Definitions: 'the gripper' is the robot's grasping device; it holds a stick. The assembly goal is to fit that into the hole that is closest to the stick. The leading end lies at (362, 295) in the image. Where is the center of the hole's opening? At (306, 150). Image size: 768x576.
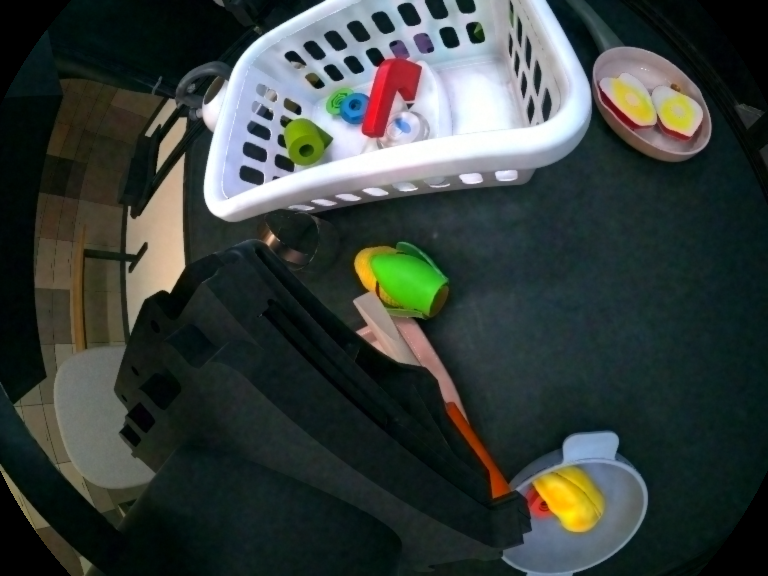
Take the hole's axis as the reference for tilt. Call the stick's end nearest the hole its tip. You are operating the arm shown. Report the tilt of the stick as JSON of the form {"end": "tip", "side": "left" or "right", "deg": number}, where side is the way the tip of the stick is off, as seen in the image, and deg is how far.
{"end": "tip", "side": "left", "deg": 10.1}
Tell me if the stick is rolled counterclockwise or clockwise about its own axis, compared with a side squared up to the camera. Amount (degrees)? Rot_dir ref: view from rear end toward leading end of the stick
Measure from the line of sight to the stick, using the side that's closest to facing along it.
Clockwise, 27.0°
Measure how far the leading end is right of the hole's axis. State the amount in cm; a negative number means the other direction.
0.03
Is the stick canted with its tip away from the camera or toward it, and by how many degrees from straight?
Tip toward the camera, 18.1°
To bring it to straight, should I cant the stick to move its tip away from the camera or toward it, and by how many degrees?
Tip away from the camera, 18.1°
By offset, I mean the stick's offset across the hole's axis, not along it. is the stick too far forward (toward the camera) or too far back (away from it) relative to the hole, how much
too far back, 2.0 mm
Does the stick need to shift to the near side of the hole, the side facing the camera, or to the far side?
near
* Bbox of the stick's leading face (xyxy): [352, 289, 373, 301]
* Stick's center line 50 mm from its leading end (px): (413, 373)
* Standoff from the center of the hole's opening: 15.65 cm
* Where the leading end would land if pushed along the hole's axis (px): (307, 152)
